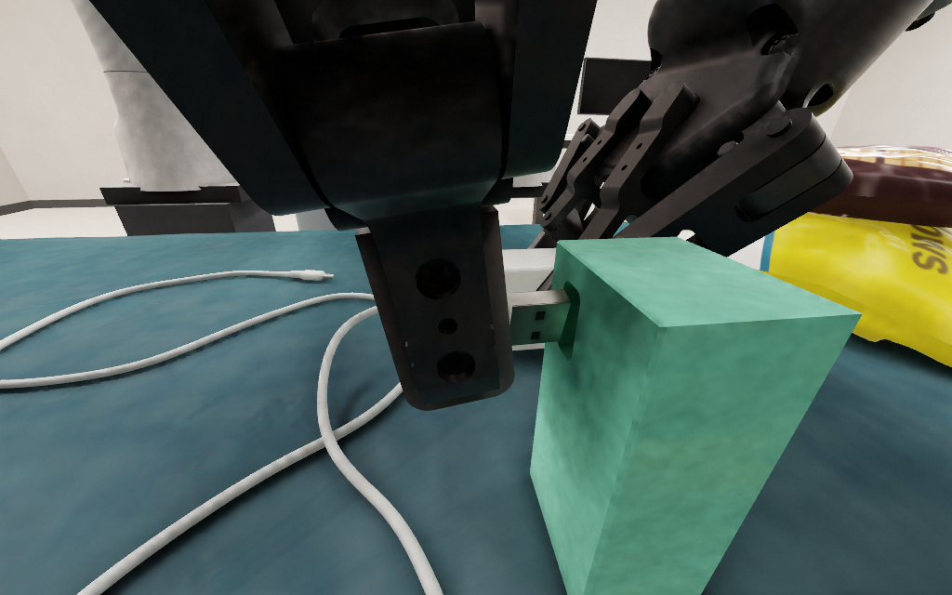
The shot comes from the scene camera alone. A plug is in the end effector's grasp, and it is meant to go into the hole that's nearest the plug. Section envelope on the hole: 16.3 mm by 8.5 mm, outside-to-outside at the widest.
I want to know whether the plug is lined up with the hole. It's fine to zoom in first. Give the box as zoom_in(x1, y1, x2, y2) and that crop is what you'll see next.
zoom_in(460, 230, 630, 400)
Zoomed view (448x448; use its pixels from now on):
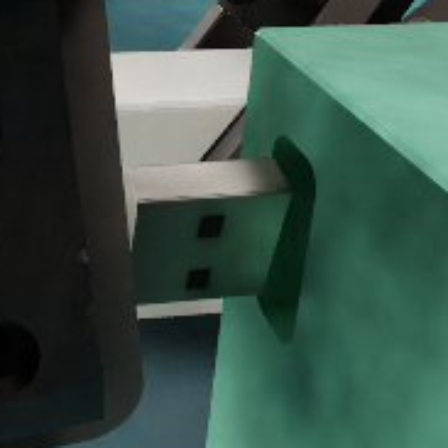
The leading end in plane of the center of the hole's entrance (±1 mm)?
yes
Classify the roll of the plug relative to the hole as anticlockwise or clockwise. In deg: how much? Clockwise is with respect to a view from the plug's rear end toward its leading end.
clockwise, 15°
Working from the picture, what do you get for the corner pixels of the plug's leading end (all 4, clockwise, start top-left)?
(272, 154), (292, 192), (260, 297), (243, 258)
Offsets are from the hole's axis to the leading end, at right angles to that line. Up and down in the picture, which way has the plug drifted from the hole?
Up
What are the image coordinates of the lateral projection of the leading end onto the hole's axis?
(279, 240)
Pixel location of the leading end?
(266, 228)
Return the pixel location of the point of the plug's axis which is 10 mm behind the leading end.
(147, 237)
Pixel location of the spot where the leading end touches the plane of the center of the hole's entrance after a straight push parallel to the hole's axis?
(269, 227)
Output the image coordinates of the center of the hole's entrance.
(282, 240)
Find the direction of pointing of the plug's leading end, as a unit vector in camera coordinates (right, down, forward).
[0.99, -0.07, 0.14]
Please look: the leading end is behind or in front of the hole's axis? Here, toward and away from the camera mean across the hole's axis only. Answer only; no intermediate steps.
behind
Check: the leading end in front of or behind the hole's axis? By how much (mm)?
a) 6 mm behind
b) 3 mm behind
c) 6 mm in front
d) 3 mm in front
b
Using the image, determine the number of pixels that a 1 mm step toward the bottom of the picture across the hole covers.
12.7
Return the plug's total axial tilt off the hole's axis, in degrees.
1°
